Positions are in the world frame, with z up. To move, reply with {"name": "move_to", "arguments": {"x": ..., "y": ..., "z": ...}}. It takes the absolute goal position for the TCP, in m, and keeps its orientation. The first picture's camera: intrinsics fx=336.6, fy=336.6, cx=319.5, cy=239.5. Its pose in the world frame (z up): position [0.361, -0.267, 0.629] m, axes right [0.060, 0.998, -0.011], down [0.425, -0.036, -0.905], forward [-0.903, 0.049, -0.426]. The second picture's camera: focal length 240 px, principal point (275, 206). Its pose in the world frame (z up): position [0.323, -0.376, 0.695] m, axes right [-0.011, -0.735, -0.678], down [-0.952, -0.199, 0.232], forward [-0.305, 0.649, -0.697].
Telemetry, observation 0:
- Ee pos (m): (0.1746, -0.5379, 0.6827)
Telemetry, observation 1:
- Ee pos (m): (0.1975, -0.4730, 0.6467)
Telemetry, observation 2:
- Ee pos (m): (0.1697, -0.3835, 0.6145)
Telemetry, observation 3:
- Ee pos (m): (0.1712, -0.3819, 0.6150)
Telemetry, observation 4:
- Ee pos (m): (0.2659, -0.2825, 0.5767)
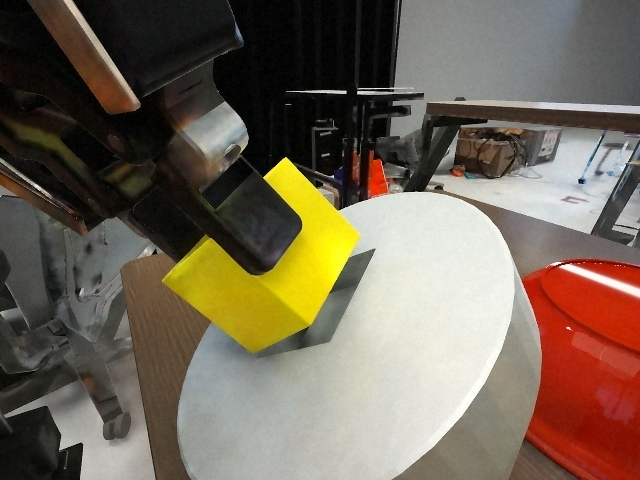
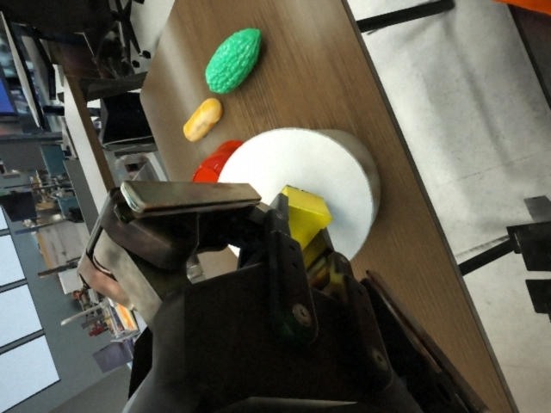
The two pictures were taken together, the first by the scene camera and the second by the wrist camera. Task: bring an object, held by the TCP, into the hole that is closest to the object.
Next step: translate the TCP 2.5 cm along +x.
{"name": "move_to", "arguments": {"x": 0.2909, "y": -0.2825, "z": 0.5767}}

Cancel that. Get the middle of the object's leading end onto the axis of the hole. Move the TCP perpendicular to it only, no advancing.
{"name": "move_to", "arguments": {"x": 0.2642, "y": -0.2825, "z": 0.5768}}

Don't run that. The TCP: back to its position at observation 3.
{"name": "move_to", "arguments": {"x": 0.1712, "y": -0.3819, "z": 0.6150}}
